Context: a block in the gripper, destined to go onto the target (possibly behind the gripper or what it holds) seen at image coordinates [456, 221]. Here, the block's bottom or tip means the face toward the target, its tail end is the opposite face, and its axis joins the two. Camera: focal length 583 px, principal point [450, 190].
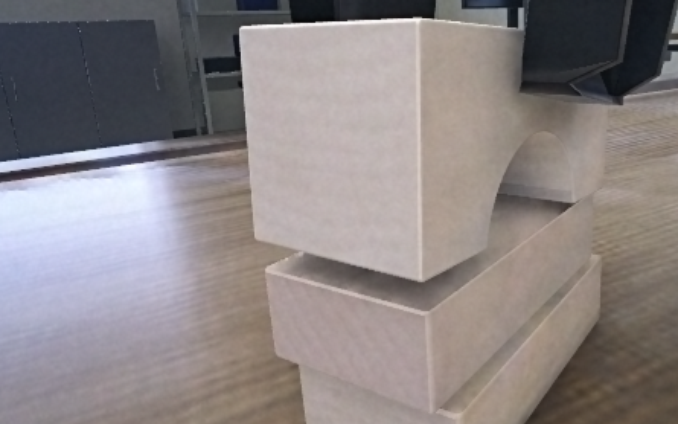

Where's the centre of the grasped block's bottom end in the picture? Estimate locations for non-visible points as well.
[459, 210]

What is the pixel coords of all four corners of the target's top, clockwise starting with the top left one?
[259, 267], [470, 174], [597, 189], [428, 313]

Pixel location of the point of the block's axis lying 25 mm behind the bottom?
[460, 59]

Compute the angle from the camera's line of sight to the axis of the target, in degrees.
71.3 degrees

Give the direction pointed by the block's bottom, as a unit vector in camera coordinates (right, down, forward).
[0.00, 0.98, 0.22]

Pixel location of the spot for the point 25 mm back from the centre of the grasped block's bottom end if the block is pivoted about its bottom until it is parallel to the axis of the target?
[454, 59]

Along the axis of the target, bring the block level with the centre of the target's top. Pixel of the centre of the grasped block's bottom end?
[459, 224]

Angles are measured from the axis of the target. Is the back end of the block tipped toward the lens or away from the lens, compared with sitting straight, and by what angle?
Away from the lens, 3.2°

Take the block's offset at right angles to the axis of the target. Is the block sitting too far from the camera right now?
No

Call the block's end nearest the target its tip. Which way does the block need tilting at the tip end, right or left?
Right

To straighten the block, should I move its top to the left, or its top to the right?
Top to the left

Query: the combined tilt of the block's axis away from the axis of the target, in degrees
3.8 degrees
